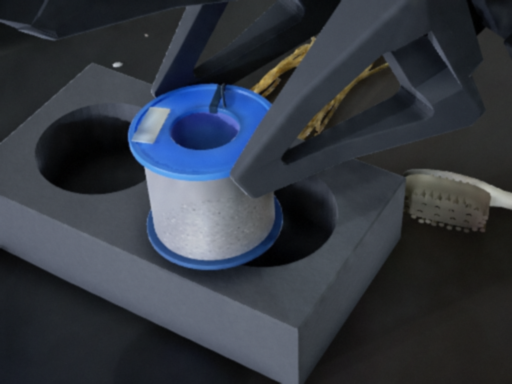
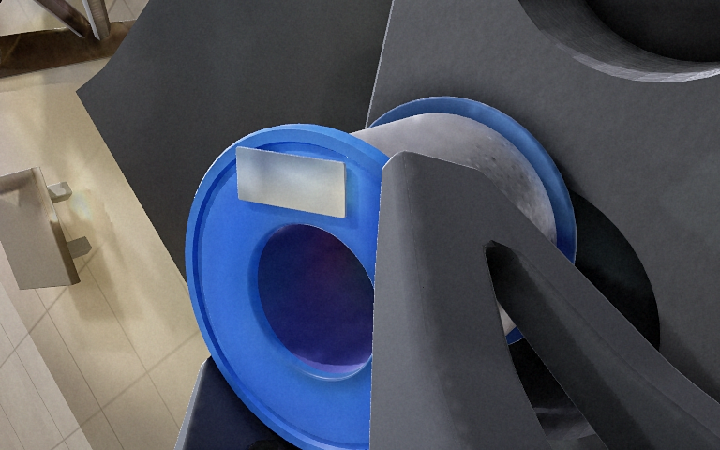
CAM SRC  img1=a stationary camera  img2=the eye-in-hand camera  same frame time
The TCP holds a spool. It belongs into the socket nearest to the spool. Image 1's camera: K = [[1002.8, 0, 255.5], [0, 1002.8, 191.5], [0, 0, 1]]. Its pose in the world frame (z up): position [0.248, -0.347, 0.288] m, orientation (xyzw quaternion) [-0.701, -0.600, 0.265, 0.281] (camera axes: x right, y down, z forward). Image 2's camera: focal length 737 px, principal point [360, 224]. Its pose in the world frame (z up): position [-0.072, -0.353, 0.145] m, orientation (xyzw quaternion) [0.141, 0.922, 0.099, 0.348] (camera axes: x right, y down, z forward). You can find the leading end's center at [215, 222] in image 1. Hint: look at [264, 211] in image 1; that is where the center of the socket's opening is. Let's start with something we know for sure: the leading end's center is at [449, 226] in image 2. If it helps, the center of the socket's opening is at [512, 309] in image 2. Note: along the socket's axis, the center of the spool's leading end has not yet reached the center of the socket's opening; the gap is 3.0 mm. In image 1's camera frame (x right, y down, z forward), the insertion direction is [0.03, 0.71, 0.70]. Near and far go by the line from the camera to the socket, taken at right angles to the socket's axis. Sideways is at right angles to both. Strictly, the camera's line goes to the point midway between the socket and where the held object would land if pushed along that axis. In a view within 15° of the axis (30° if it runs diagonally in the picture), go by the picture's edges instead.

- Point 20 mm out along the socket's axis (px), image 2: [455, 354]
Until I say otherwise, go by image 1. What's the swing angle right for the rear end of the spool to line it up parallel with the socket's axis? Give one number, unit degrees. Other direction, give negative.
1
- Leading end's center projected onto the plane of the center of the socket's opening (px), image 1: [215, 228]
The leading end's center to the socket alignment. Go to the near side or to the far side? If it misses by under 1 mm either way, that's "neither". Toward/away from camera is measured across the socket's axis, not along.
Far side
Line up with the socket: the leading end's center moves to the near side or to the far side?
Far side
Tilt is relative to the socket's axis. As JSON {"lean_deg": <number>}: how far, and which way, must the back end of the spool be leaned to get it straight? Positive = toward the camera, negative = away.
{"lean_deg": 4}
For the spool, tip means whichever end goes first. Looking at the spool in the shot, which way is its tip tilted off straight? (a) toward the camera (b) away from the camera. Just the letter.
a
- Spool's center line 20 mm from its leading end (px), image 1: [210, 178]
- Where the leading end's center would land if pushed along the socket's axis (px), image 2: [458, 221]
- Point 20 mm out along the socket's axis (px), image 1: [262, 170]
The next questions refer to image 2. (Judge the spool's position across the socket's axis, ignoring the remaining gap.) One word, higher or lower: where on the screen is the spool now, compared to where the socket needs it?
higher
